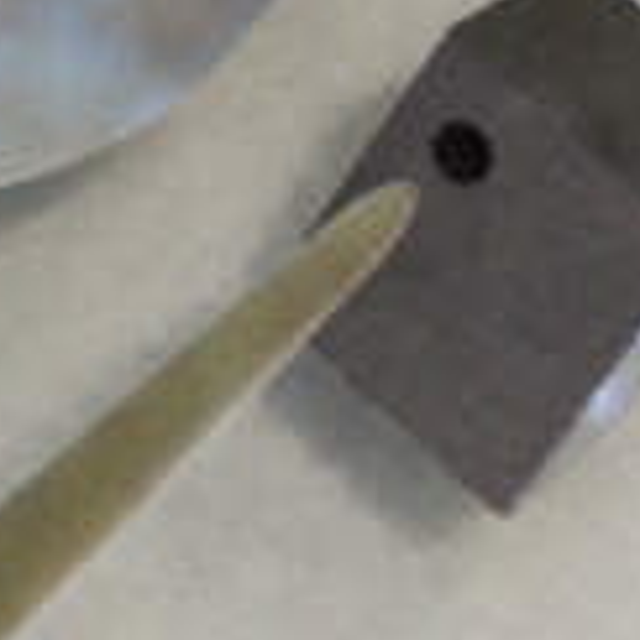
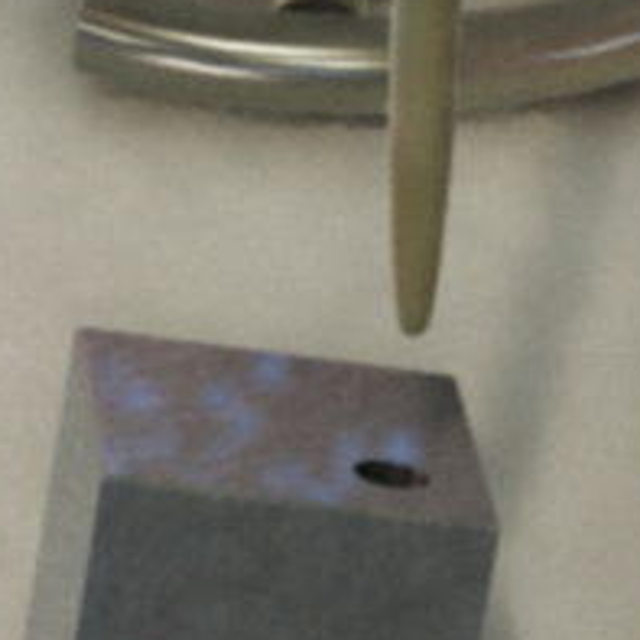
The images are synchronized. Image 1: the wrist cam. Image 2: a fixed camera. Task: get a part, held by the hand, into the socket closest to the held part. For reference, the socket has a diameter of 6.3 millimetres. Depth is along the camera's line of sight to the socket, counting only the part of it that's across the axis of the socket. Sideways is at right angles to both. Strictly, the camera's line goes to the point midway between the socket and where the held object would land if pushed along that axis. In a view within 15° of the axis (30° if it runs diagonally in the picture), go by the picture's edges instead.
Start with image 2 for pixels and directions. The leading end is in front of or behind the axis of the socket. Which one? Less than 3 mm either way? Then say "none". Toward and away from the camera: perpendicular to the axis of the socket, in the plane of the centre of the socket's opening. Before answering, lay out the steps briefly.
Image 2: leading end at [413, 331], socket at [391, 474]
Image 1: leading end at [404, 193], socket at [462, 153]
Let g be the gap along the axis, d the offset away from image 2's camera, and s the offset to the right in image 2
s ≈ -0.3 mm
In image 2 it looks 11.6 mm out along the axis: 0.95 g + 0.31 d = 11.6
In image 1 it looks 6.4 mm out along the axis: 0.54 g + 0.83 d + 0.15 s = 6.4
Solving: g = 12.3 mm, d = -0.2 mm
Answer: none
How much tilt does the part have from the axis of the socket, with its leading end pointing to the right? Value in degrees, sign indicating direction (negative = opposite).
6
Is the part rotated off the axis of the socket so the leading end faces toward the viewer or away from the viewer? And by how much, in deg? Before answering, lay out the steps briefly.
If it were straight, the part would be seen about 73° from end-on
It's seen about 53° from end-on
Its tail end leans 73 - 53 = 20° toward the viewer, so its leading end points away from the viewer
Answer: away, 20°
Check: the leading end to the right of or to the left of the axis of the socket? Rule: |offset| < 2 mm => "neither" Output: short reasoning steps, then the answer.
Leading end at [413, 331], socket at [391, 474]
Gap along the axis ≈ 12.4 mm
Pushed straight in, it lands at [387, 475]
Its miss has a component of 3.8 px to the left
Scale that way ≈ 12.39 px/mm
Offset = 3.8 / 12.39 = 0.3 mm
Answer: neither
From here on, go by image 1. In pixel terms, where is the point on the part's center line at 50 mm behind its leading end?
[293, 300]
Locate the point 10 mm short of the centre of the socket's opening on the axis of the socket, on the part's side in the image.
[412, 185]
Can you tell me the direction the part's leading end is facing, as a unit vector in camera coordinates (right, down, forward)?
[0.09, -0.03, 1.00]
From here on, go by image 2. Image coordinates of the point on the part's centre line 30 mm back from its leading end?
[425, 25]
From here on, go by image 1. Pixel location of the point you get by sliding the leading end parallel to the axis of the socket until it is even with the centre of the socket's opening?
[466, 153]
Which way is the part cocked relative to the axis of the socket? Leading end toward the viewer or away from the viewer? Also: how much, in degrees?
away, 20°
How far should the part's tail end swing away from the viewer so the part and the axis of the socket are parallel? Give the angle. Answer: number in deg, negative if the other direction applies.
20
